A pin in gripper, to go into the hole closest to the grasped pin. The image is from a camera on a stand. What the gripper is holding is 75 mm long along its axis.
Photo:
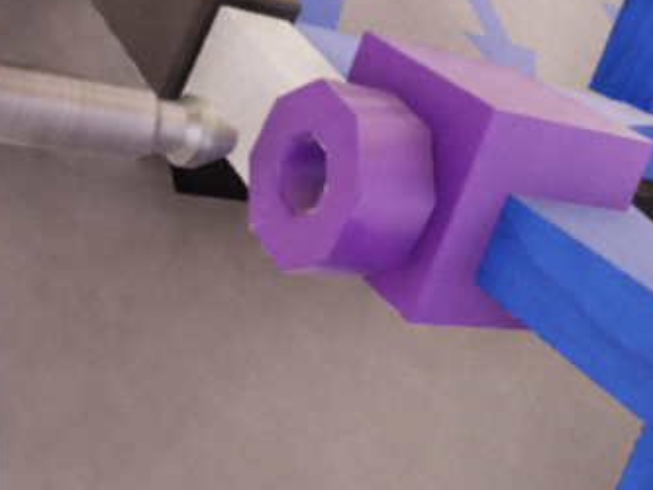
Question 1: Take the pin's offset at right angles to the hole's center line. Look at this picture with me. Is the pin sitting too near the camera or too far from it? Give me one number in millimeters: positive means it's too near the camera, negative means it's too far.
+1.9 mm
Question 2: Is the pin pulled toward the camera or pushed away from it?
pulled
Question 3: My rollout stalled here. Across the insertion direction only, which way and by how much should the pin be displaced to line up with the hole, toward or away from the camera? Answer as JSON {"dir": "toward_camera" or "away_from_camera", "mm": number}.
{"dir": "away_from_camera", "mm": 1.9}
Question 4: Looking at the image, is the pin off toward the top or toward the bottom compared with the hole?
It's off toward the top of the image.
